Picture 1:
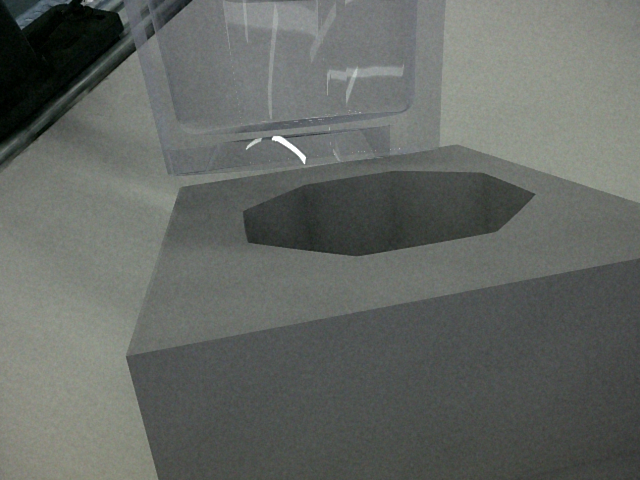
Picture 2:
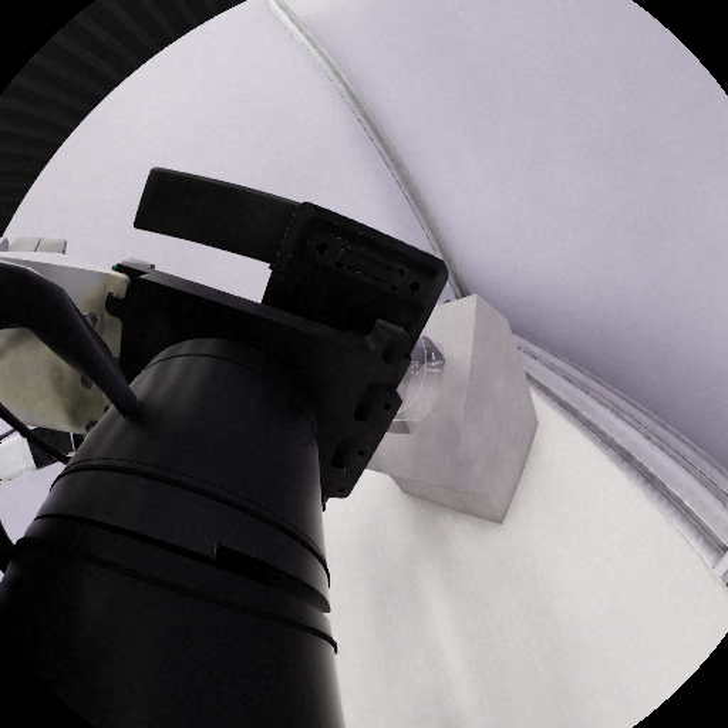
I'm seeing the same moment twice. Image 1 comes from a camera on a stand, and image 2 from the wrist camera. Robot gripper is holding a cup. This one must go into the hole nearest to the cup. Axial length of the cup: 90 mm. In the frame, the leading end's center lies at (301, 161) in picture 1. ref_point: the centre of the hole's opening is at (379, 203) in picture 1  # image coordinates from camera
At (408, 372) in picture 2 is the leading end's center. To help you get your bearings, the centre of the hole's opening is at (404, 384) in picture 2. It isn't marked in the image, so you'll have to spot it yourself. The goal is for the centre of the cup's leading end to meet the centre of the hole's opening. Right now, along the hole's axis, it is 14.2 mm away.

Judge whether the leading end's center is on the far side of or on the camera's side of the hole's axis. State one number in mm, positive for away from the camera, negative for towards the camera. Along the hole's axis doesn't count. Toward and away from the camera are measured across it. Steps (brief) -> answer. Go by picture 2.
Picture 2: leading end at (408, 372), hole at (404, 384)
Picture 1: leading end at (301, 161), hole at (379, 203)
Let g be the gap along the axis, d the offset away from picture 2's camera, and s the offset downward in picture 2
s ≈ -8.5 mm
In picture 2 it looks 0.1 mm out along the axis: 0.78 g + 0.63 d + 0.02 s = 0.1
In picture 1 it looks -18.0 mm across the axis (right is positive): 1.0 d + 0.08 s = -18.0
Solving: g = 14.3 mm, d = -17.3 mm
So: -17.3

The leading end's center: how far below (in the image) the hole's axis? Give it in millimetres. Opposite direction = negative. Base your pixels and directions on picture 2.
-8.5

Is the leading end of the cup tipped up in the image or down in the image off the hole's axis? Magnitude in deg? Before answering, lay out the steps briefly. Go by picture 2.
Leading end at (408, 372)
10 mm back along its center line: (396, 369)
If it were straight, that would be at (397, 367)
The difference has a component of 2.5 px down in the image
At about 1.61 px/mm, that's 2.5 / 1.61 = 1.6 mm
Its back end leans asin(1.6 / 10) = 9° that way, so its leading end points up in the image
So: up, 9 deg
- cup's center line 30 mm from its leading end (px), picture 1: (288, 33)
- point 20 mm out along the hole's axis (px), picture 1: (372, 126)
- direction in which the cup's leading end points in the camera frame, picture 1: [0.10, 0.98, 0.17]
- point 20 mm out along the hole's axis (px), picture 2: (382, 375)
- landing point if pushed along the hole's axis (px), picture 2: (424, 379)
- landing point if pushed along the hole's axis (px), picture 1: (309, 217)

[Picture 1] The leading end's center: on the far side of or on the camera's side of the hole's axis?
camera's side

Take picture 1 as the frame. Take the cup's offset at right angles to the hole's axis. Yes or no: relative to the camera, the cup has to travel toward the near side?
No
